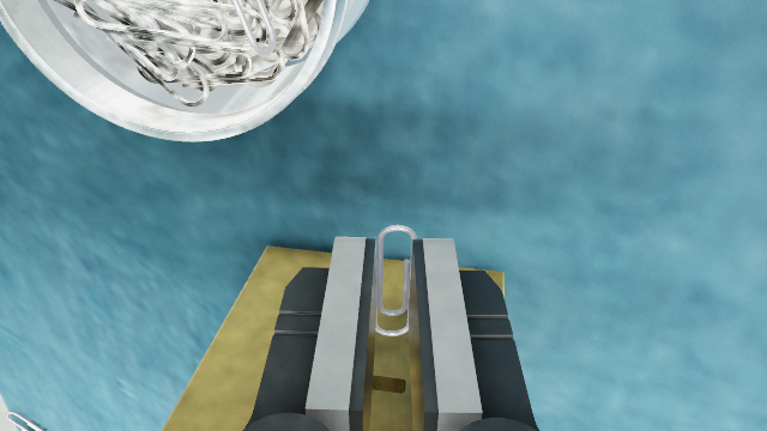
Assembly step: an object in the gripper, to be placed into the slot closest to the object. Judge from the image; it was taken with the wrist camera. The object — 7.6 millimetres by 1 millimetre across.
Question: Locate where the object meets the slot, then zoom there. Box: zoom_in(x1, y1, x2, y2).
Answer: zoom_in(270, 181, 520, 431)
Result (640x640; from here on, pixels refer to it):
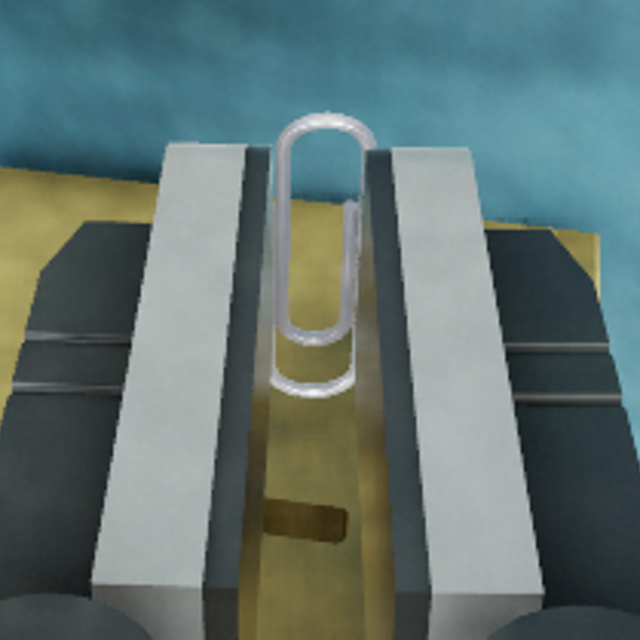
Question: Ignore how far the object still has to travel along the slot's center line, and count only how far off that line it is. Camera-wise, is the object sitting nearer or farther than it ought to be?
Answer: farther
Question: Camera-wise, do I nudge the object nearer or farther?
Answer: nearer
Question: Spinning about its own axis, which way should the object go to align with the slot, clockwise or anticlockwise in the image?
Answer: It should go clockwise.
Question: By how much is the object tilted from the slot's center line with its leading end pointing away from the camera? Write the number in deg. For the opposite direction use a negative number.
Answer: 10
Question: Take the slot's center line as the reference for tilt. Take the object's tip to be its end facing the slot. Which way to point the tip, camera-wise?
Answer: Toward the camera.
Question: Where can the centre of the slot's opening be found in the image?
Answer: (283, 517)
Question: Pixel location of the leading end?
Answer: (312, 394)
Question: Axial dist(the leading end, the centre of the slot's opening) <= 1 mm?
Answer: No
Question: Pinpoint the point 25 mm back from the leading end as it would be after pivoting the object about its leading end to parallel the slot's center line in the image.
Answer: (320, 118)
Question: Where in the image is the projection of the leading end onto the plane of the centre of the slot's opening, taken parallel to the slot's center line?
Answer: (308, 503)
